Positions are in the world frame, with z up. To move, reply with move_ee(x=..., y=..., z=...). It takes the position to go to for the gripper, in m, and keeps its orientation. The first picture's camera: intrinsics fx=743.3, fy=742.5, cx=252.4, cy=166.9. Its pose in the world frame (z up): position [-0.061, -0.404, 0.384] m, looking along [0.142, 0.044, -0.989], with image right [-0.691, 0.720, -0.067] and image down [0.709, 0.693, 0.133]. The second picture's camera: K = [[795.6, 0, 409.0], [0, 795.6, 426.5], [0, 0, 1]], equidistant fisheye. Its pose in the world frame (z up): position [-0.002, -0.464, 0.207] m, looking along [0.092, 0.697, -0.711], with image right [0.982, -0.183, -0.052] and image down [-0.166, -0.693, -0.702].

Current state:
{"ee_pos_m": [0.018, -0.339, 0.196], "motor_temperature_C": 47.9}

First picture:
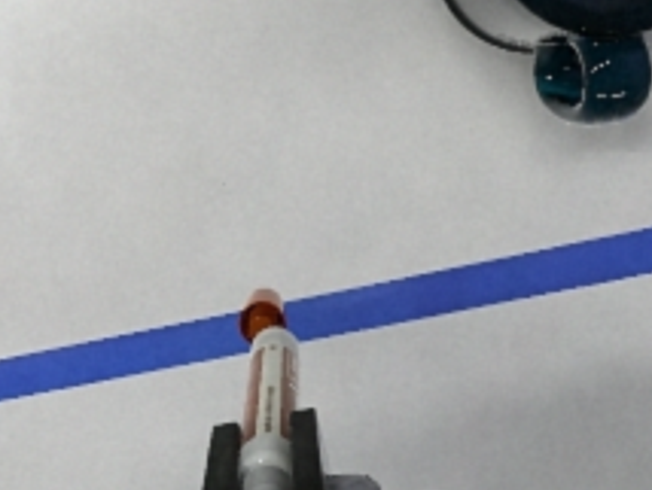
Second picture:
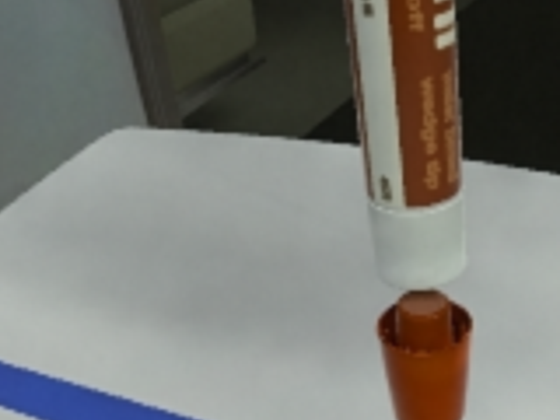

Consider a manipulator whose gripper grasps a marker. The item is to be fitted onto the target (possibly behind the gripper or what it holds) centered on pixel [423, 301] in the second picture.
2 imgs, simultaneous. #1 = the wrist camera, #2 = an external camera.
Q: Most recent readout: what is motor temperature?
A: 47.9 C
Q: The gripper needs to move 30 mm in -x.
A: move_ee(x=-0.012, y=-0.339, z=0.196)
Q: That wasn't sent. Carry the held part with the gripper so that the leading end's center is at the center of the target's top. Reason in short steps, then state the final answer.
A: Now at [0.018, -0.339, 0.196]
Move by [-0.001, -0.008, -0.002]
x: 0.018 - 0.001 = 0.017
y: -0.339 - 0.008 = -0.347
z: 0.196 - 0.002 = 0.194
So: move_ee(x=0.017, y=-0.347, z=0.194)
